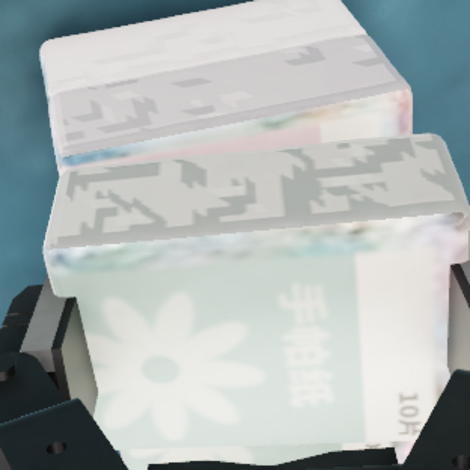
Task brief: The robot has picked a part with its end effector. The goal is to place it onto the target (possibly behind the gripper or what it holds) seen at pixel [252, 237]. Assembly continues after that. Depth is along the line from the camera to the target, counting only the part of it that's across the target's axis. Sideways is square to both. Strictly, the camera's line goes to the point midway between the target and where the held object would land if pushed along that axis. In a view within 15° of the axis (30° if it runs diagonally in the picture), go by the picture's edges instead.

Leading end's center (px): (260, 260)
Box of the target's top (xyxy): [58, 89, 418, 368]
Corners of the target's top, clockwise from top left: (58, 160), (418, 89), (414, 302), (105, 368)
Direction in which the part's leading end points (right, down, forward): [0.03, -0.58, 0.82]
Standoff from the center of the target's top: 7.9 mm
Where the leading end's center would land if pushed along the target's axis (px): (251, 237)
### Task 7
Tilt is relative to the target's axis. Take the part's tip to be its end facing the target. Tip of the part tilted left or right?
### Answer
Right
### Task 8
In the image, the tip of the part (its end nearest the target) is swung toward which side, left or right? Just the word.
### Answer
right
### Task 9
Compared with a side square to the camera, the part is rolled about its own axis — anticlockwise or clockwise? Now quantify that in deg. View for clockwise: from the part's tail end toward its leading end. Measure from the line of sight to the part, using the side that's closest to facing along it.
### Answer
Anticlockwise, 1°
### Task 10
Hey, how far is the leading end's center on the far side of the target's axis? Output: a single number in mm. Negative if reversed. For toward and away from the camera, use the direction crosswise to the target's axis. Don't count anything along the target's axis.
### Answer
0.0
